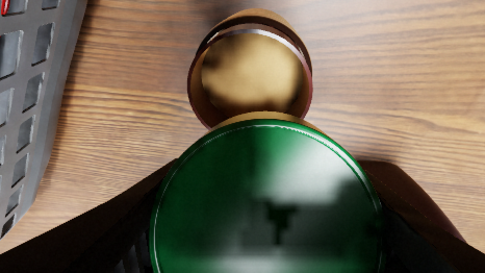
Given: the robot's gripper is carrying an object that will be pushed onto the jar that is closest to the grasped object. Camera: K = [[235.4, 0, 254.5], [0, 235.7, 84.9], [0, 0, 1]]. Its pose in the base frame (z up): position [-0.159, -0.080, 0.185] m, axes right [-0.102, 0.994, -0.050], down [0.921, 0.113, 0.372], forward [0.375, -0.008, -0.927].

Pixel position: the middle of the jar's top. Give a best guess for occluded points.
[249, 92]
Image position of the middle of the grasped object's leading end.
[265, 204]
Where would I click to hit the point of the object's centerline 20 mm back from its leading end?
[265, 238]
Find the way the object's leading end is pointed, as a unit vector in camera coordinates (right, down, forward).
[0.04, 0.03, 1.00]
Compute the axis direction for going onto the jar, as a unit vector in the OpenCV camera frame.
[0.05, -0.37, 0.93]
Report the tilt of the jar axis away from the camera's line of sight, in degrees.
24 deg
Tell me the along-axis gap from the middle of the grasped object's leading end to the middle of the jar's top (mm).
38 mm
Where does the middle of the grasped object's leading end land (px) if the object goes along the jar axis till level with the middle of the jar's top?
[265, 142]
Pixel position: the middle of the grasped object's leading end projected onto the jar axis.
[240, 139]
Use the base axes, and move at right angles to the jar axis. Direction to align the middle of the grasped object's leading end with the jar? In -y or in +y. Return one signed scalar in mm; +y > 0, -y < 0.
-11
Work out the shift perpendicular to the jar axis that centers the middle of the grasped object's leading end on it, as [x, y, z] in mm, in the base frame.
[-26.3, -11.1, 0.0]
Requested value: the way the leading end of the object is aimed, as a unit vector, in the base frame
[0.40, 0.03, -0.92]
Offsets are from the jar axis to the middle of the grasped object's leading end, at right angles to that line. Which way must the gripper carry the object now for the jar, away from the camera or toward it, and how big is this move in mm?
Toward the camera, 27 mm.
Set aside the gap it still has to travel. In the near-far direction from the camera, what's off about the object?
It's too far from the camera.
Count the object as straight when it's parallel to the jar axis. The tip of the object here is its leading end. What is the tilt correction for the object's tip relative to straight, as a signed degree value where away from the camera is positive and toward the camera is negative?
-23°
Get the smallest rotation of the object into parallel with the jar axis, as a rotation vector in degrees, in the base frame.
[-2, 23, 0]
